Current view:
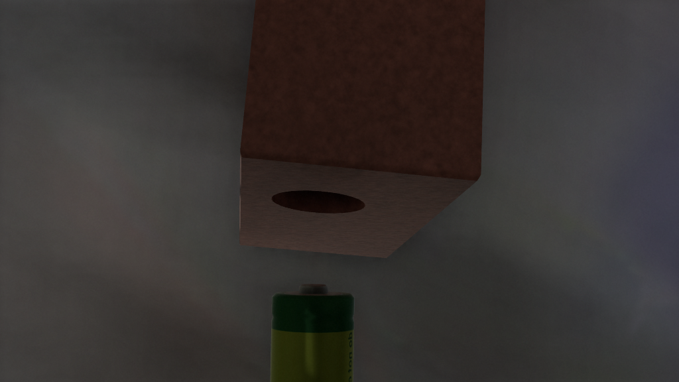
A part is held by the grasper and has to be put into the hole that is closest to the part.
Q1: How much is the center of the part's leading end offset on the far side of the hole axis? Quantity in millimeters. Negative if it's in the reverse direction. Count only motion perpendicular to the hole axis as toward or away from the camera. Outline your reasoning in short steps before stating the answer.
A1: Leading end at [313, 284], hole at [318, 202]
Gap along the axis ≈ 9.4 mm
Pushed straight in, it lands at [319, 211]
Its miss has a component of 8.7 px to the far side
Scale that way ≈ 1.8 px/mm
Offset = 8.7 / 1.8 = 4.8 mm
Final answer: +4.8
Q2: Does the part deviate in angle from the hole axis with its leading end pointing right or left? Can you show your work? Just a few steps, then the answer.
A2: Leading end at [313, 284]
10 mm back along its center line: [312, 365]
If it were straight, that would be at [307, 366]
The difference has a component of 4.8 px right
At about 8.15 px/mm, that's 4.8 / 8.15 = 0.6 mm
Its back end leans asin(0.6 / 10) = 3° that way, so its leading end points left
Final answer: Left
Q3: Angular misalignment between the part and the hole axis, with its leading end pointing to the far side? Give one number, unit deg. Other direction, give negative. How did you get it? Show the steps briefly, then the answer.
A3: If it were straight, the part would be seen about 83° from end-on
It's seen about 93° from end-on
Its back end leans 93 - 83 = 10° to the far side, so its leading end points to the near side
Final answer: -10
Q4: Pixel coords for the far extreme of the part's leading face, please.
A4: [313, 282]
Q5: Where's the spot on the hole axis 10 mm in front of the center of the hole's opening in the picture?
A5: [312, 284]
